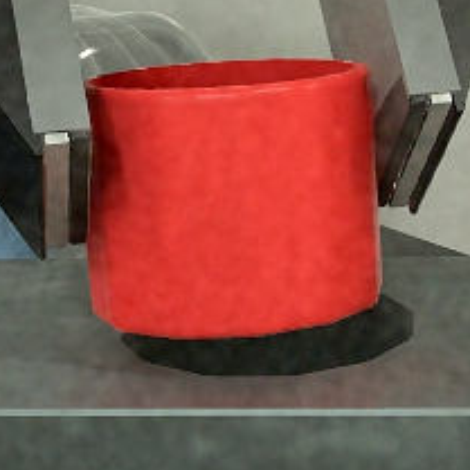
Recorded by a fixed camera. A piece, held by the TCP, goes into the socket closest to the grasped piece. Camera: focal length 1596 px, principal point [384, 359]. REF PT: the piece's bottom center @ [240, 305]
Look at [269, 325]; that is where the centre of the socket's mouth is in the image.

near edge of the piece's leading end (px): [240, 344]
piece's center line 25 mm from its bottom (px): [223, 103]
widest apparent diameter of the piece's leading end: 290 px
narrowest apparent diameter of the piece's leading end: 71 px
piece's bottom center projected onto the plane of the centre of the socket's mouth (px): [241, 329]
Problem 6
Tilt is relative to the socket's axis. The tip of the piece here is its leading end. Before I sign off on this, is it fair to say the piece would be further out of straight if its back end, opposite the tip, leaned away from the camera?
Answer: Yes
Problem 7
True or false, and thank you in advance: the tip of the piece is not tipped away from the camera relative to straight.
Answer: True
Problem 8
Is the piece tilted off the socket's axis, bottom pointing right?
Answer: yes
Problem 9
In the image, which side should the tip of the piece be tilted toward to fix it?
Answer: Left
